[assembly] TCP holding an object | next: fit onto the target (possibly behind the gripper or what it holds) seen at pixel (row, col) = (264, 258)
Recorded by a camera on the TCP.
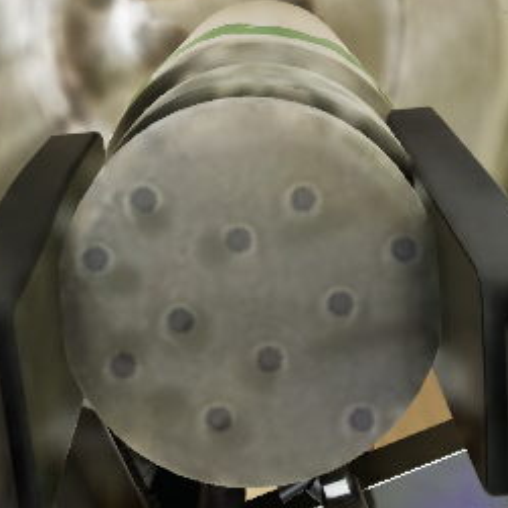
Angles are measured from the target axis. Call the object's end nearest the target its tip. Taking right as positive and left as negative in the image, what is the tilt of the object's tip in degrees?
-3°
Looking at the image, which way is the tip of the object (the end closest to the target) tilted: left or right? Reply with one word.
left
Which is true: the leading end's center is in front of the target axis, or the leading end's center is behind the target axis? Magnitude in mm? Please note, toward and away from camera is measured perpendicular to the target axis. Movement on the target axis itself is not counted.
0.1 mm in front
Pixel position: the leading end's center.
[249, 275]
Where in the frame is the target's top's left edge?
[75, 252]
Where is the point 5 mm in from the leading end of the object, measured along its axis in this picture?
[251, 301]
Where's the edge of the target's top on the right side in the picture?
[447, 276]
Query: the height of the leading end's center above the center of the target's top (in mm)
2.7
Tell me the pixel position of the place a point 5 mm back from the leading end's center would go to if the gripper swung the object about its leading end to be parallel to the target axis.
[248, 301]
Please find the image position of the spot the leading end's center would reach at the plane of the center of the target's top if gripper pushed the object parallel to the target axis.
[250, 263]
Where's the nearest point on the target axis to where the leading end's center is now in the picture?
[257, 277]
